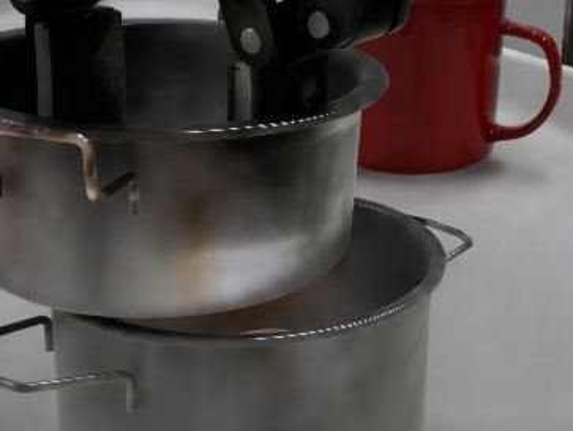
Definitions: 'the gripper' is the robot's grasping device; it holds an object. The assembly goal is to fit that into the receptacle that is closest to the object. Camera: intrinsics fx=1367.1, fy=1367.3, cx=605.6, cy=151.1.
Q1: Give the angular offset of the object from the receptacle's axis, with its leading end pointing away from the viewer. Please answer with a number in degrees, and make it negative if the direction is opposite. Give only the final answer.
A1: 0

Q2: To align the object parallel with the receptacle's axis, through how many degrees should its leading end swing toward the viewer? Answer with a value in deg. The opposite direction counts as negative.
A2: 0

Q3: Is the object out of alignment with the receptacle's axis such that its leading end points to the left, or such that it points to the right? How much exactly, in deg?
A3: 0°
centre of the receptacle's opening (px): [247, 252]
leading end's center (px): [167, 249]
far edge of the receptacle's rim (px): [242, 189]
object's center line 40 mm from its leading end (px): [165, 87]
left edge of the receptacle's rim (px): [50, 258]
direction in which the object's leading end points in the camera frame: [-0.08, 0.95, 0.30]
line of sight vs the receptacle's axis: 67°
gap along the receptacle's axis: 1.6 mm
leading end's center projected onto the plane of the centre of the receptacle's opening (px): [167, 255]
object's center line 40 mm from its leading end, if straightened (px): [164, 88]
